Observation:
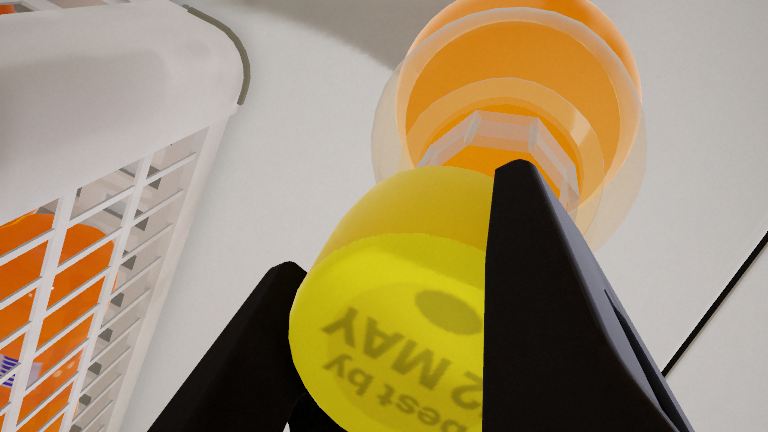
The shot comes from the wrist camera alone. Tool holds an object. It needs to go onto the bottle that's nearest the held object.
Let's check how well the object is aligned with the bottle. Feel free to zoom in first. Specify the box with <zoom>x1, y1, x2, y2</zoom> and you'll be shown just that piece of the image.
<zoom>200, 0, 630, 430</zoom>
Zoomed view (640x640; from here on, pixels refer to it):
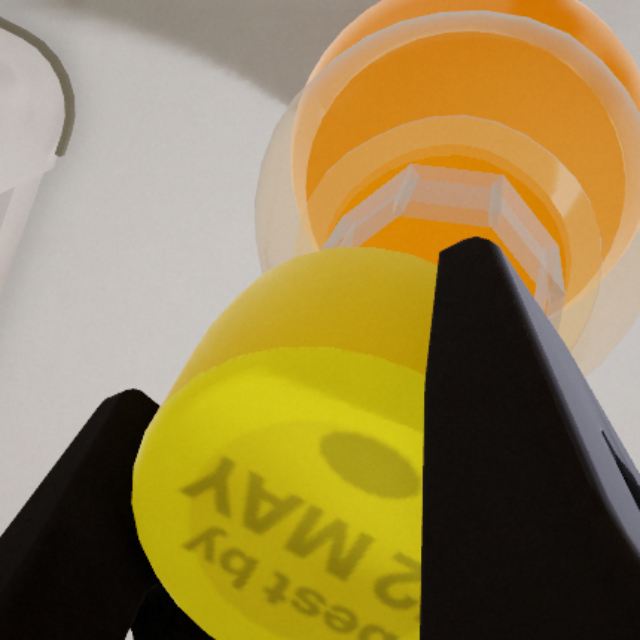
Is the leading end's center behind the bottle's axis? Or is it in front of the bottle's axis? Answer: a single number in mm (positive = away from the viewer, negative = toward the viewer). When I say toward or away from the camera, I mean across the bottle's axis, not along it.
5.2
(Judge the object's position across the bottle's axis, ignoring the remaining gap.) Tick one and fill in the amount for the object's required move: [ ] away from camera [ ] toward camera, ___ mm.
Toward camera, 5.2 mm
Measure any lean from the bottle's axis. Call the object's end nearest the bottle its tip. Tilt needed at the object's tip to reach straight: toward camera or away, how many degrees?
Away, 4.5°
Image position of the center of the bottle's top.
(430, 325)
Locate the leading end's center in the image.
(364, 403)
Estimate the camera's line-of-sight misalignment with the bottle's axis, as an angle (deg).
20.7
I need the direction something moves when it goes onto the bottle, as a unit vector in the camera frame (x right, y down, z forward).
[0.22, -0.34, 0.91]
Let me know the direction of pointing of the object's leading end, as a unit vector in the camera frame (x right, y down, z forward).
[0.23, -0.41, 0.88]
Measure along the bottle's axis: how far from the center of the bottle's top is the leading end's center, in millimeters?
8.0 mm
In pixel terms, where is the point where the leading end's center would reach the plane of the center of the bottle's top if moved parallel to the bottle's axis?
(376, 366)
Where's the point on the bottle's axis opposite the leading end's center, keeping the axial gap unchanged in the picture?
(422, 359)
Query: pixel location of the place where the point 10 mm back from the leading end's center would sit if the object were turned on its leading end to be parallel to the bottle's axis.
(346, 459)
